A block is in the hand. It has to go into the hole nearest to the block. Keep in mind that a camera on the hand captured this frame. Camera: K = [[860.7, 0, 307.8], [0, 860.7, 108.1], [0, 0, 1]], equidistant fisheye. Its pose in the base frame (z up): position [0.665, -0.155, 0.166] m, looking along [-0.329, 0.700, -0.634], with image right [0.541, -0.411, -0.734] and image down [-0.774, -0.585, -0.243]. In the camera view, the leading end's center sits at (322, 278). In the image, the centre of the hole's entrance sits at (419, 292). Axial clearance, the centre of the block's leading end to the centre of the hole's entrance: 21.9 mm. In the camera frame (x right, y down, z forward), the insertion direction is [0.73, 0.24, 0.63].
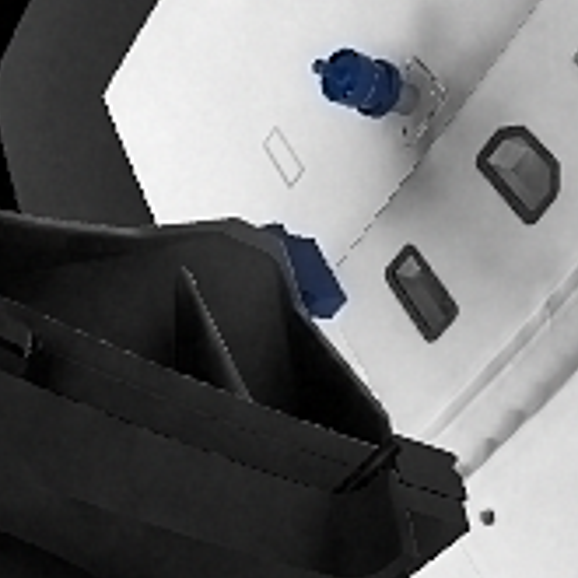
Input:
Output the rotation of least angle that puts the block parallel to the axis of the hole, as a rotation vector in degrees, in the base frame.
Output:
[-1, 1, 0]
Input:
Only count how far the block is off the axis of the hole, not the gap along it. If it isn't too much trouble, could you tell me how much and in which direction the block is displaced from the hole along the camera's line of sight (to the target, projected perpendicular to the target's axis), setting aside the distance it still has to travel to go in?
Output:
9.8 mm away from the camera
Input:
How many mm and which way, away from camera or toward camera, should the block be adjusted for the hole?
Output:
9.8 mm toward the camera.
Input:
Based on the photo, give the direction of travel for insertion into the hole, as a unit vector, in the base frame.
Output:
[0.00, 0.00, -1.00]
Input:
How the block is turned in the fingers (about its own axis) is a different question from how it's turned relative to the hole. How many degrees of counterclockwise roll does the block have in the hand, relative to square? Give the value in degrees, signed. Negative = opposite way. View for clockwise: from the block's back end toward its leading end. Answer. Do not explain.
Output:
-1
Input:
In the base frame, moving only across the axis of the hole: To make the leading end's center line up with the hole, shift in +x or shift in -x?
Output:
+x
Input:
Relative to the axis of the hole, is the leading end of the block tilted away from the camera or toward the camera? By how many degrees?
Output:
0 degrees
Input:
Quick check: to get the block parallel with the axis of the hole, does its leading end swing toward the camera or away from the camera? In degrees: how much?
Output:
0 degrees
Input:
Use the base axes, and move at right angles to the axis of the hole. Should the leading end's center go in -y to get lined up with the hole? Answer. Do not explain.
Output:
Yes
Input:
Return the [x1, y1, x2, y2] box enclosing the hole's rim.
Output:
[390, 251, 450, 333]
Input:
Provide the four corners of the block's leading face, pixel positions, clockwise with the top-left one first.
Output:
(313, 238), (348, 299), (330, 319), (297, 258)
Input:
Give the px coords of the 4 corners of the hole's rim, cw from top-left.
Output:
(408, 251), (450, 311), (430, 333), (390, 274)
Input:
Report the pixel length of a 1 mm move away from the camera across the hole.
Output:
3.3
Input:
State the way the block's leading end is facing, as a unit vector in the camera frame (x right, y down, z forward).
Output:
[0.73, 0.23, 0.64]
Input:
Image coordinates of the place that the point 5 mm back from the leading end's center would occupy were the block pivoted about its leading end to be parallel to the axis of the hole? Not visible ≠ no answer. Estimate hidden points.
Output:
(305, 275)
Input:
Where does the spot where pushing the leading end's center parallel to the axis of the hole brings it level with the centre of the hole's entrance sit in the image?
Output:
(388, 288)
